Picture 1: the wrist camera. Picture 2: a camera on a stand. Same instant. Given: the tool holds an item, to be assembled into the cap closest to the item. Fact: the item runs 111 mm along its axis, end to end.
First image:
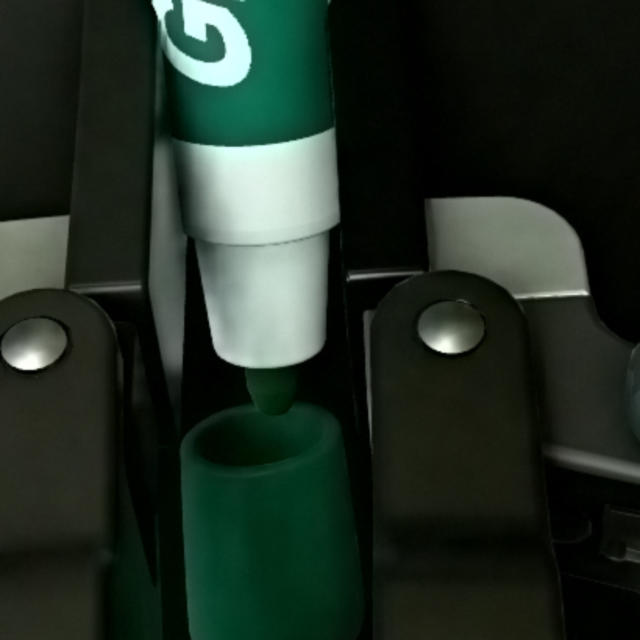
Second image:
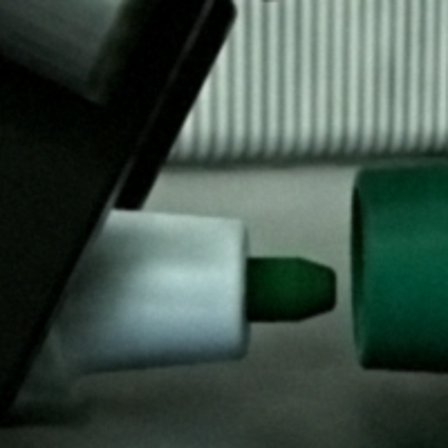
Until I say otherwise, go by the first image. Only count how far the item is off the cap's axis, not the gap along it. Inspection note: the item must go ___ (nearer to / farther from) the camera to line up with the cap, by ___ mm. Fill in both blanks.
Nearer to, 1.6 mm

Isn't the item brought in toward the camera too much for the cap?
No

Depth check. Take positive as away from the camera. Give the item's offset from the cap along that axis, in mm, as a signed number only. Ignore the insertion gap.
+1.6

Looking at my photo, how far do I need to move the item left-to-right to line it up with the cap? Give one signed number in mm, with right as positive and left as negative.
-1.8 mm

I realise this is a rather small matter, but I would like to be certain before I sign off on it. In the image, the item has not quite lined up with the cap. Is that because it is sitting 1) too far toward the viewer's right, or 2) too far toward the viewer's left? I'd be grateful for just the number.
1

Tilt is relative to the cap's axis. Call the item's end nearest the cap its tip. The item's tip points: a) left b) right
a

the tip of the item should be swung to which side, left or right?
right
